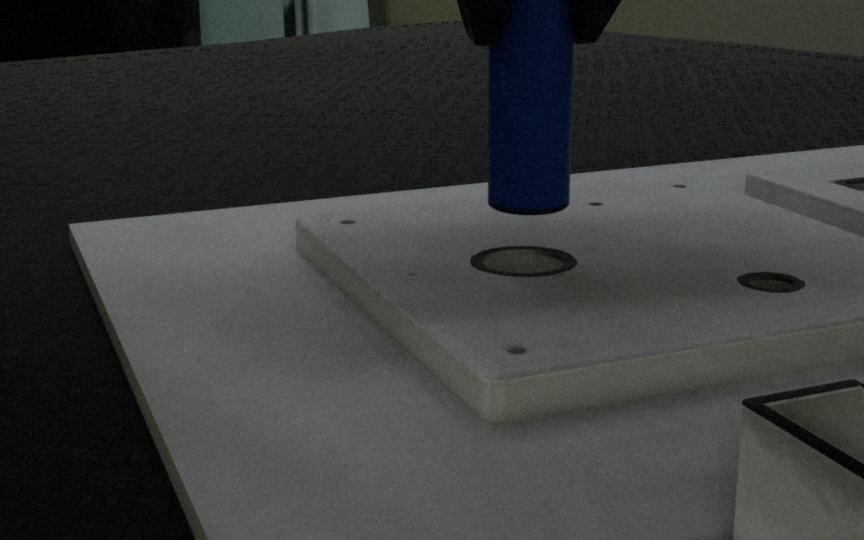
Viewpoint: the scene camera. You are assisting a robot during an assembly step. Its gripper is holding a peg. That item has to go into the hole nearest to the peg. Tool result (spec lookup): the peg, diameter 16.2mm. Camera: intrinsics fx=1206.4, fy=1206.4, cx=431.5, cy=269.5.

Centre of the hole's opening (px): (523, 261)
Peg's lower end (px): (528, 205)
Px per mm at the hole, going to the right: 4.9
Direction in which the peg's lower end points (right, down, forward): [0.01, 0.95, 0.31]
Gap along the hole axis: 13 mm

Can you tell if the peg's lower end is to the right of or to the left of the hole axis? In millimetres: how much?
Right, 1 mm

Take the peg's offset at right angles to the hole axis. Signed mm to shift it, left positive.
1 mm

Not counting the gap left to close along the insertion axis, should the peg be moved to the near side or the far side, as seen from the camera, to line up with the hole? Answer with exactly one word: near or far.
far

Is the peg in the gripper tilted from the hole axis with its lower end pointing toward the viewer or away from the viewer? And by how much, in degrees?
Away, 1 degree
